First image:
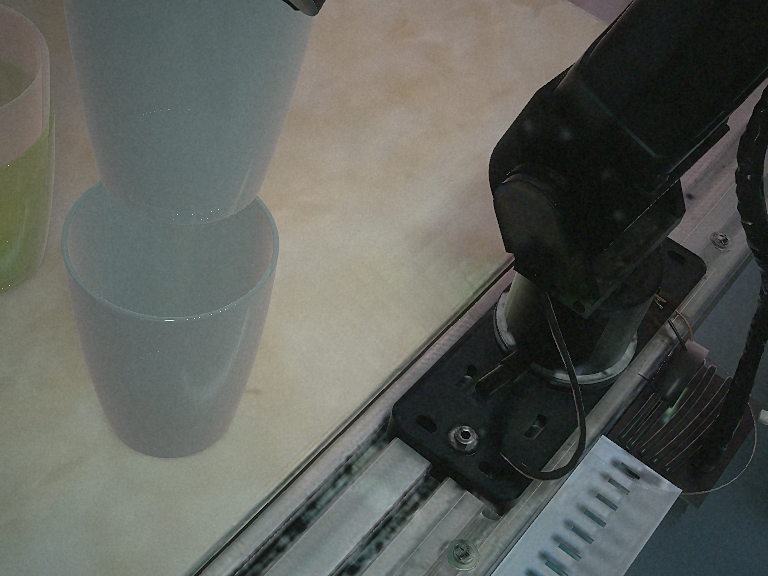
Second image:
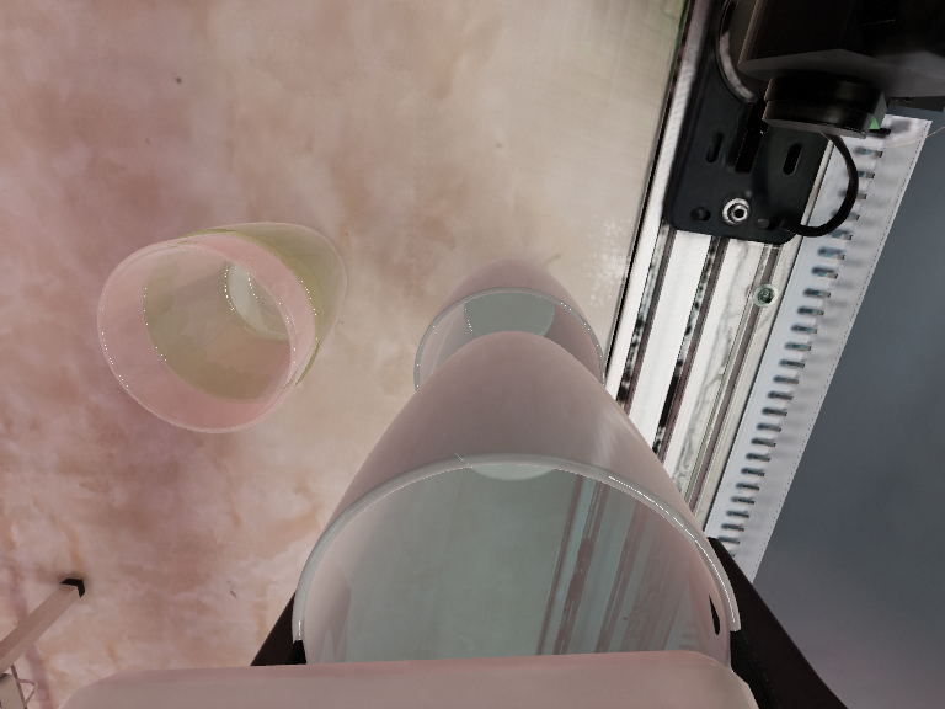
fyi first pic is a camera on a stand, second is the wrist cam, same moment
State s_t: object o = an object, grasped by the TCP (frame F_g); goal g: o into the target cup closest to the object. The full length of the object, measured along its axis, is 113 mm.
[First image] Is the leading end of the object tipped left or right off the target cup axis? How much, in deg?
2 deg left
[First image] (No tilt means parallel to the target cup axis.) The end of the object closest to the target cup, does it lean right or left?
It leans left.
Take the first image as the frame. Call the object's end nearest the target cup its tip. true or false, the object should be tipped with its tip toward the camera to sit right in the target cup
false
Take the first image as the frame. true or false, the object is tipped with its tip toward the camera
true
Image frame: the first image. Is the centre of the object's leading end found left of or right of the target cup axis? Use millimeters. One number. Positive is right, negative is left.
3.2
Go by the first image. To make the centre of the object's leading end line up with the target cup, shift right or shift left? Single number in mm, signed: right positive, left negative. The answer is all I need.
-3.2
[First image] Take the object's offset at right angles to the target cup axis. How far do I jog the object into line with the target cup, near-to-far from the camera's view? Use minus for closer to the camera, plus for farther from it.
-2.5 mm
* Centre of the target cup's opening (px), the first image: (172, 236)
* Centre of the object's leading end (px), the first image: (182, 168)
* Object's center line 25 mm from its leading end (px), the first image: (185, 113)
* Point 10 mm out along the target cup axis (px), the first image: (172, 218)
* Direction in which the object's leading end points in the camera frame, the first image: [-0.17, 0.67, 0.73]
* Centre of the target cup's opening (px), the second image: (508, 380)
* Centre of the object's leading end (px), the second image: (511, 407)
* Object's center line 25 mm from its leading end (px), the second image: (511, 437)
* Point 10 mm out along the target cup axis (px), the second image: (508, 390)
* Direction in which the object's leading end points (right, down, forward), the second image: [0.06, -0.31, 0.95]
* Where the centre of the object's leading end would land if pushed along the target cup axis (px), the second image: (511, 371)
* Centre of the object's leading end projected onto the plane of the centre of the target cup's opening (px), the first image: (180, 231)
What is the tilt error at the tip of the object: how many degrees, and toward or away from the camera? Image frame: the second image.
3° away from the camera
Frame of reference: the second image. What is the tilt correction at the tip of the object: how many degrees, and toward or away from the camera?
3° toward the camera
